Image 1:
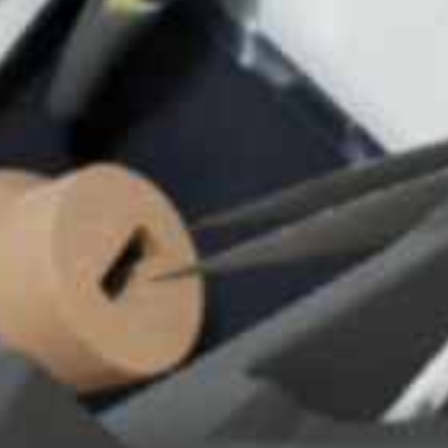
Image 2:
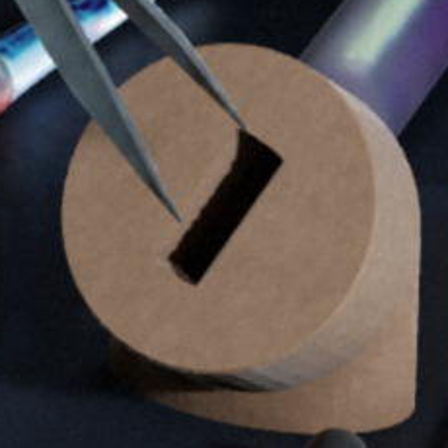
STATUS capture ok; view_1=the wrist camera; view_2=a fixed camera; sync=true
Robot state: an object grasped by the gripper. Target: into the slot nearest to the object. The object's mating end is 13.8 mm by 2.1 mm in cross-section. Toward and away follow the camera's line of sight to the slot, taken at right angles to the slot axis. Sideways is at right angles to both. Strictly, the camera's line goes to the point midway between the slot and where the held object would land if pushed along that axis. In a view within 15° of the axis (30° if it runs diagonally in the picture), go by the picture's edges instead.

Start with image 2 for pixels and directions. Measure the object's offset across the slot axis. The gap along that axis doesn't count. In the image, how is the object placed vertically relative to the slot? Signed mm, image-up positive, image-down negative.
+3.1 mm
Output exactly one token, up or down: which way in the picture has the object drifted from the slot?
up
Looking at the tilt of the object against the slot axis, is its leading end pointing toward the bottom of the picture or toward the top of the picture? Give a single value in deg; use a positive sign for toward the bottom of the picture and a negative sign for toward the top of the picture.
9
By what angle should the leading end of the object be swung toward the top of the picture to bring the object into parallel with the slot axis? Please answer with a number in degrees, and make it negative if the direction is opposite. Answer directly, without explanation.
9
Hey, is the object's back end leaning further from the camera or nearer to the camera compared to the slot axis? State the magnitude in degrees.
nearer, 1°
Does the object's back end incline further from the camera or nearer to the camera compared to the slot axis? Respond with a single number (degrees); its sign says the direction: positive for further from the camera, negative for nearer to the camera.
-1
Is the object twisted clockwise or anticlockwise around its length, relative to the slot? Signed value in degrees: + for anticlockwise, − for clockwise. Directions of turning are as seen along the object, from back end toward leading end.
3
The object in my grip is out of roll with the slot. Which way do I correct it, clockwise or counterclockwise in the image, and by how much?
Clockwise, by 3°.
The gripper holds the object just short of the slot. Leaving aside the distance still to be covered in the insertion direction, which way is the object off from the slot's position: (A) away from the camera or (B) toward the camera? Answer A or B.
B
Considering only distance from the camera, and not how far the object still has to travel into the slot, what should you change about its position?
Move it farther from the camera
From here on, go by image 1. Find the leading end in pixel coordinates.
(166, 254)
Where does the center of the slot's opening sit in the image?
(131, 267)
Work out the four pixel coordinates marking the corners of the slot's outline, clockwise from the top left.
(141, 222), (163, 251), (121, 315), (97, 284)
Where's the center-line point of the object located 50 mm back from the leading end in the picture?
(399, 195)
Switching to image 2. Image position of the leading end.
(212, 174)
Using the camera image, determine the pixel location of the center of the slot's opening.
(216, 206)
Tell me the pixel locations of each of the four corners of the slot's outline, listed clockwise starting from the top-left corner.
(238, 125), (285, 158), (194, 288), (148, 254)
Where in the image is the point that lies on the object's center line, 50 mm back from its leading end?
(111, 39)
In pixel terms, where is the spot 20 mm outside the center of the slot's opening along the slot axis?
(163, 179)
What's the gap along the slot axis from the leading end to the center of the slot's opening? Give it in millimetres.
12.0 mm
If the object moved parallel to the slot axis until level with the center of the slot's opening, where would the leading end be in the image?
(243, 191)
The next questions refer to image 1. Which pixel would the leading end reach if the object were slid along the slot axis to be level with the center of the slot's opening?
(118, 272)
